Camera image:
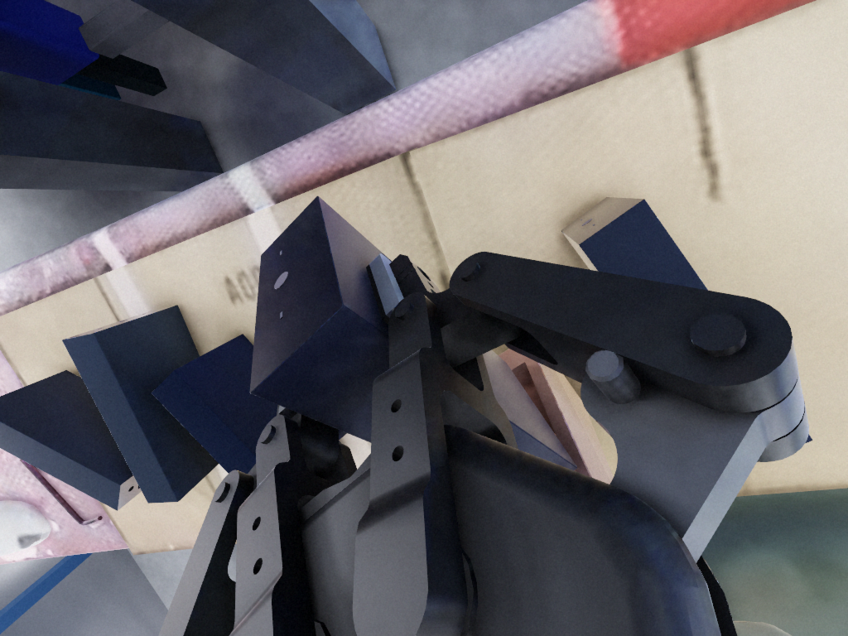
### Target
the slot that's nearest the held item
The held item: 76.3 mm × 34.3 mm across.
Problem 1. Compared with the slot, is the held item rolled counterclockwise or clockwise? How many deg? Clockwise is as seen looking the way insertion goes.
counterclockwise, 9°
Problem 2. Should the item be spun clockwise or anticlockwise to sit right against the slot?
clockwise
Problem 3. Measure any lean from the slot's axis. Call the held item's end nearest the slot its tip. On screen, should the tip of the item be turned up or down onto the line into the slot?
down
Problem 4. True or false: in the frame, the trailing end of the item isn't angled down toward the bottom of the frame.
False
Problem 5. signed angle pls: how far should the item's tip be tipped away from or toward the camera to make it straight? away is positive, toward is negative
-7°
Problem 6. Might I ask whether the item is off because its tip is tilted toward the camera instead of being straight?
No
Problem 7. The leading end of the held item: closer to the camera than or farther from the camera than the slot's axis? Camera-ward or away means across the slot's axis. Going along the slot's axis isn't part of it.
closer
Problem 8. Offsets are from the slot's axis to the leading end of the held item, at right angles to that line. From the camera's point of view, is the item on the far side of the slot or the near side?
The near side
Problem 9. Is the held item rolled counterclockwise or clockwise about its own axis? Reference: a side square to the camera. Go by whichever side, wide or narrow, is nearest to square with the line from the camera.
clockwise
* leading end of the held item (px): (513, 425)
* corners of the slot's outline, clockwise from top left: (476, 391), (525, 361), (575, 481), (507, 511)
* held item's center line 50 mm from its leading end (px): (466, 393)
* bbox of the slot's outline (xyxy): [476, 361, 575, 511]
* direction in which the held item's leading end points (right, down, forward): [0.61, 0.49, 0.62]
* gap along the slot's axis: 7 mm
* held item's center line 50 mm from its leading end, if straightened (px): (460, 385)
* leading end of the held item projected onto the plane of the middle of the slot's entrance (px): (519, 430)
